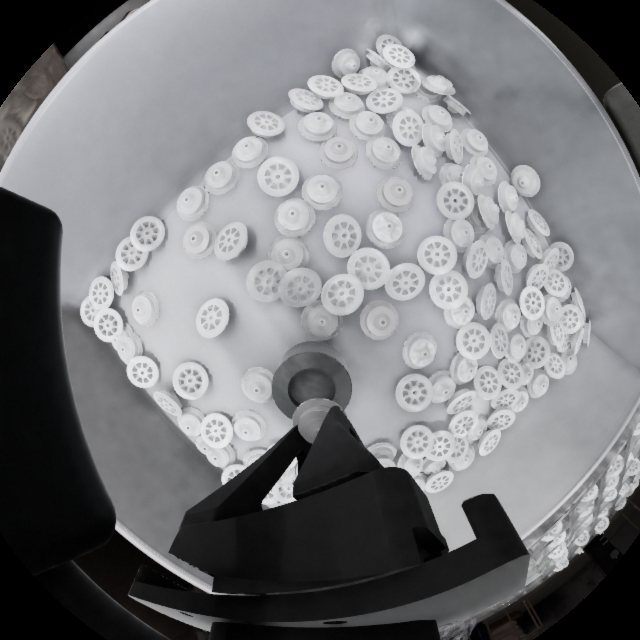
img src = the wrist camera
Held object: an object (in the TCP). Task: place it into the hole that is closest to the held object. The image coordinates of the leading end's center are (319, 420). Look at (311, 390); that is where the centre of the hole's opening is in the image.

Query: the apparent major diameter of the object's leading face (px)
55 px
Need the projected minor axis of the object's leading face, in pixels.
45 px
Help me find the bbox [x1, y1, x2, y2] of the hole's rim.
[287, 368, 335, 411]
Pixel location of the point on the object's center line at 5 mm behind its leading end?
(319, 426)
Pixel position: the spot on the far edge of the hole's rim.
(311, 411)
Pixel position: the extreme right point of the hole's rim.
(335, 391)
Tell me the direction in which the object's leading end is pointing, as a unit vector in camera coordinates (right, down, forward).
[0.04, -0.19, 0.98]
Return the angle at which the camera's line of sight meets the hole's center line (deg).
24 degrees
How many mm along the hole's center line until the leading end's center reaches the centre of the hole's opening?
30.1 mm
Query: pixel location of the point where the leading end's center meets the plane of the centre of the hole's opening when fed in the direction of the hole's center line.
(319, 396)
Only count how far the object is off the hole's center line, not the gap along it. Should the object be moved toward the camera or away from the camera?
toward the camera
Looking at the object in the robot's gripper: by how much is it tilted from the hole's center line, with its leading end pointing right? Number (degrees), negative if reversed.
+3
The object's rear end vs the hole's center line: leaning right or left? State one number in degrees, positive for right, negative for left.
-3
